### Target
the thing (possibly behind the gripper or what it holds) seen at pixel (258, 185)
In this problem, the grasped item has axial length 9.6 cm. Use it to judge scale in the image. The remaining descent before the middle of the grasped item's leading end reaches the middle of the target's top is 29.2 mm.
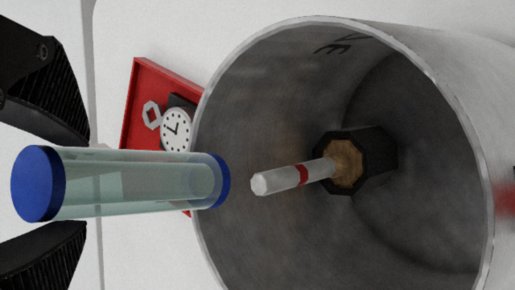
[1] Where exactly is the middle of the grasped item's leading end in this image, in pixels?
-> (209, 180)
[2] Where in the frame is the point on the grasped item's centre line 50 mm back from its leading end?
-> (131, 182)
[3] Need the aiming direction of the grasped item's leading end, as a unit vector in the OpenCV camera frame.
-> [0.60, 0.04, 0.80]
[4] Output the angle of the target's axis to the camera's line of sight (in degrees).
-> 42°
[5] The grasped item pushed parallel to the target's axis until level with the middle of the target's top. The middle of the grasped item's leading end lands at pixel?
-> (248, 171)
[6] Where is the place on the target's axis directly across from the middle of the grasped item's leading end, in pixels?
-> (219, 195)
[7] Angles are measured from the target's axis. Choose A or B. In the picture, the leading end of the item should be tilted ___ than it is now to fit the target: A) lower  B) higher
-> B
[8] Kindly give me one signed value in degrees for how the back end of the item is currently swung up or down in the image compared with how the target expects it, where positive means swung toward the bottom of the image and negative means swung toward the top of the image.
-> -8°
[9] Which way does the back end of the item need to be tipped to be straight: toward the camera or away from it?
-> The back end needs to be tipped away from the camera.
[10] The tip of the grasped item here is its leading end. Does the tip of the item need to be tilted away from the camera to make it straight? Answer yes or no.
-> no
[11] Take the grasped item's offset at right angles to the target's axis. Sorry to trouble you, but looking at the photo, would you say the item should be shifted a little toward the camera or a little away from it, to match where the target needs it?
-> toward
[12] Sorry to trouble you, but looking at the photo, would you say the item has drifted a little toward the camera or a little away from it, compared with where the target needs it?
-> away
